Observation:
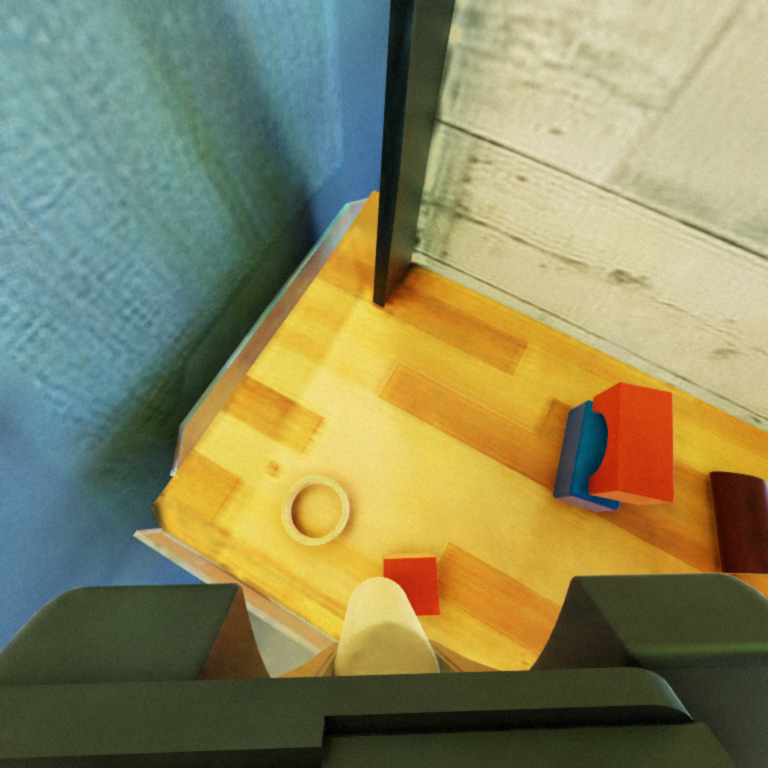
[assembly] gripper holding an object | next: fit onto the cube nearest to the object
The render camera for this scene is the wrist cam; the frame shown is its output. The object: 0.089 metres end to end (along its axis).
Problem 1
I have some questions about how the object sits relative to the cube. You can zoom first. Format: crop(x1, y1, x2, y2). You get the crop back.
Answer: crop(270, 520, 470, 720)
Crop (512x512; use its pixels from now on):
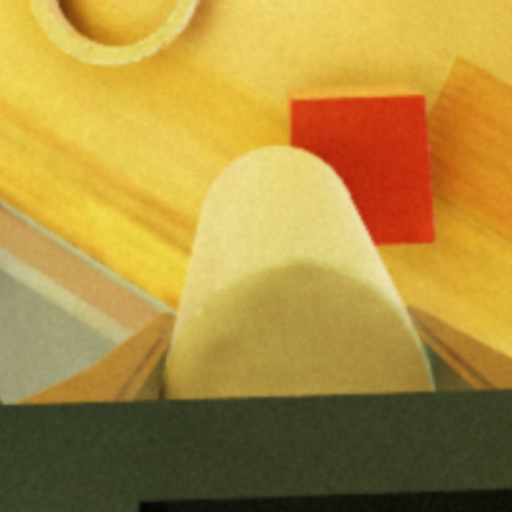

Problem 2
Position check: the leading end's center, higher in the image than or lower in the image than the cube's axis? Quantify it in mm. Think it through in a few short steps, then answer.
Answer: Leading end at (277, 231), cube at (361, 170)
Gap along the axis ≈ 25.4 mm
Pushed straight on, it lands at (275, 207)
Its miss has a component of 36.9 px down in the image
Scale that way ≈ 5.41 px/mm
Offset = 36.9 / 5.41 = 6.8 mm
Final answer: Lower, 6.8 mm

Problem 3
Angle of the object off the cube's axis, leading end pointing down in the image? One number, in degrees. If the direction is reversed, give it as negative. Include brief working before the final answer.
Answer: Leading end at (277, 231)
50 mm back along its center line: (286, 309)
If it were straight, that would be at (283, 302)
The difference has a component of 7.6 px down in the image
At about 8.36 px/mm, that's 7.6 / 8.36 = 0.9 mm
Its back end leans asin(0.9 / 50) = 1° that way, so its leading end points up in the image
Final answer: -1
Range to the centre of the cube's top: 24.5 cm
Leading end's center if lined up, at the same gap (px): (374, 189)
